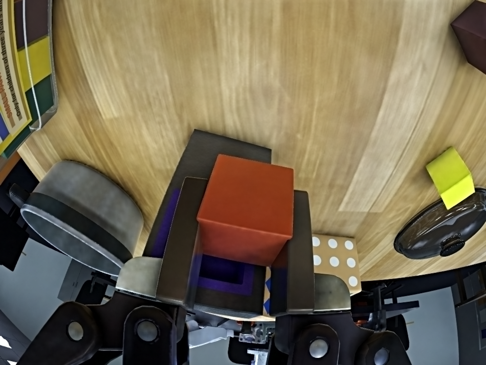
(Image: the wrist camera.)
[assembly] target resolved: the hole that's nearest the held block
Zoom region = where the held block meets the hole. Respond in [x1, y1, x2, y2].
[140, 115, 390, 365]
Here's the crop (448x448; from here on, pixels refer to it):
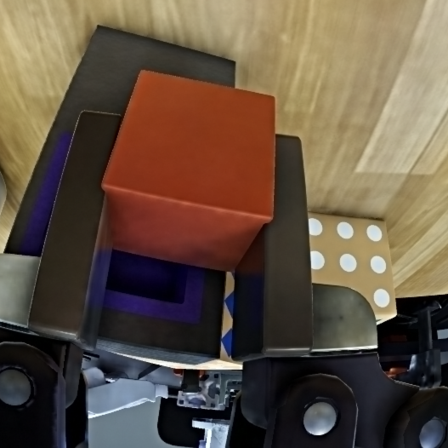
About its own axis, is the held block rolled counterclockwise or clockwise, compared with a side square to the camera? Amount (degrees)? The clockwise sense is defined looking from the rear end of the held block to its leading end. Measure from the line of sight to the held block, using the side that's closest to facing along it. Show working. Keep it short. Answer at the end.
Across its leading end, its midline runs from (124, 195) to (240, 218)
Square to the camera, that would run from (124, 193) to (240, 220)
So it's rolled about 3° counterclockwise
=> 3° counterclockwise
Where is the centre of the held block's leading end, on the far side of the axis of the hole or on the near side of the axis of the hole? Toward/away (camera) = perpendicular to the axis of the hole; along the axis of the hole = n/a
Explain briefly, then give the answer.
Leading end at (182, 207), hole at (122, 221)
Gap along the axis ≈ 2.4 mm
Pushed straight in, it lands at (179, 212)
Its miss has a component of 31.1 px to the far side
Scale that way ≈ 4.15 px/mm
Offset = 31.1 / 4.15 = 7.5 mm
=> Far side
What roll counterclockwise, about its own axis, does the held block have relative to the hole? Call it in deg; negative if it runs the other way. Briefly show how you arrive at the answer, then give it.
Across its leading end, its midline runs from (124, 195) to (240, 218)
Matched to the hole, that would run from (123, 197) to (240, 215)
So it's rolled about 3° clockwise
=> -3
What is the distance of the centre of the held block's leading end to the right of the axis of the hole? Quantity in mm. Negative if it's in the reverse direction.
10.4
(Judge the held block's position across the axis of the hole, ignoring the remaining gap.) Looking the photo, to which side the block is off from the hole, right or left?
Right
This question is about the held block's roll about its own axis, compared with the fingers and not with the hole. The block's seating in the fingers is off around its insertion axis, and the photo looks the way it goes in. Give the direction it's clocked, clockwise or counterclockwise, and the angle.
clockwise, 5°
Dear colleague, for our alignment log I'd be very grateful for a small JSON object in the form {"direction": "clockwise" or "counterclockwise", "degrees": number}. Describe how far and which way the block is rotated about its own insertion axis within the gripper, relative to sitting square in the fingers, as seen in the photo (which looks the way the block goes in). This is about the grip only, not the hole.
{"direction": "clockwise", "degrees": 5}
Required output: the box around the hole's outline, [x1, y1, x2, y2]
[32, 147, 198, 304]
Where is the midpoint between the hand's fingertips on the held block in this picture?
(185, 158)
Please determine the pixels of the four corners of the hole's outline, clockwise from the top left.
(72, 147), (198, 178), (183, 304), (32, 269)
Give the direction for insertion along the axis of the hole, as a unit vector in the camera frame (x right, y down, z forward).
[-0.25, 0.62, 0.74]
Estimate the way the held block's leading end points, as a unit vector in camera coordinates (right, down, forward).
[-0.11, 0.64, 0.76]
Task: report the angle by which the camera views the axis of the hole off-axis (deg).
25
